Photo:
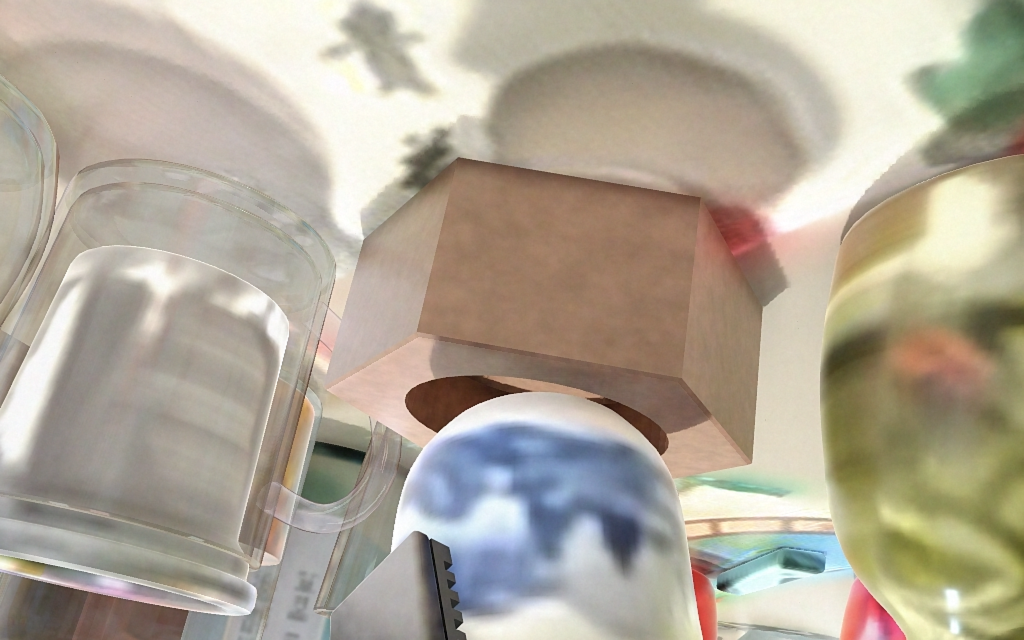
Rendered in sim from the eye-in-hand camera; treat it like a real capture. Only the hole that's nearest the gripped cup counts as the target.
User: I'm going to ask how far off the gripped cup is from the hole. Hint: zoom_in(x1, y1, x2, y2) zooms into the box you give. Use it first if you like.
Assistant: zoom_in(240, 60, 760, 580)
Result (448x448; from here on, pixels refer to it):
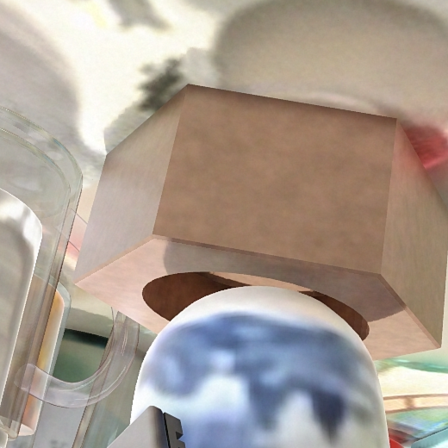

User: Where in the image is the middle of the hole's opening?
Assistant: (254, 316)

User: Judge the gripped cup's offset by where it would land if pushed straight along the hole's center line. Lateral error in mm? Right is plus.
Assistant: 1.5 mm

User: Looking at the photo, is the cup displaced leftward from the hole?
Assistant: No

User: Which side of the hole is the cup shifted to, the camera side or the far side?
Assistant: The camera side, 14.1 mm.

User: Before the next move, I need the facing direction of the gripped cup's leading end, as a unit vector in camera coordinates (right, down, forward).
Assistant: [0.02, -0.76, 0.65]

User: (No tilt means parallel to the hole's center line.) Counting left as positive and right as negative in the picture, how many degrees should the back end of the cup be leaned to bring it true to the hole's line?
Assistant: 8°

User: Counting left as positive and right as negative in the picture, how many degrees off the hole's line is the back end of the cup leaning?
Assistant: -8°

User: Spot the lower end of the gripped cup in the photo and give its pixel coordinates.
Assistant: (257, 330)

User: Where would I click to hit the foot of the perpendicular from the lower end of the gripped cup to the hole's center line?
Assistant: (249, 344)

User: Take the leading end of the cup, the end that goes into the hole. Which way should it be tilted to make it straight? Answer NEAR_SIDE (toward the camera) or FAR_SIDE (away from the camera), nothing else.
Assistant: NEAR_SIDE

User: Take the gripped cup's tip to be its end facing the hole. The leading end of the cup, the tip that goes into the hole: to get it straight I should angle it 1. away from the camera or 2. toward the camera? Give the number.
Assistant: 2

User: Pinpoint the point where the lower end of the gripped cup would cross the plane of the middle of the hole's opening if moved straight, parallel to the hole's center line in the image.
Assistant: (262, 300)

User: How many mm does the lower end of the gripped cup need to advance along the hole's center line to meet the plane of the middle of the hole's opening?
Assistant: 8.1 mm

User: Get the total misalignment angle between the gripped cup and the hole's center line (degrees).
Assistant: 19
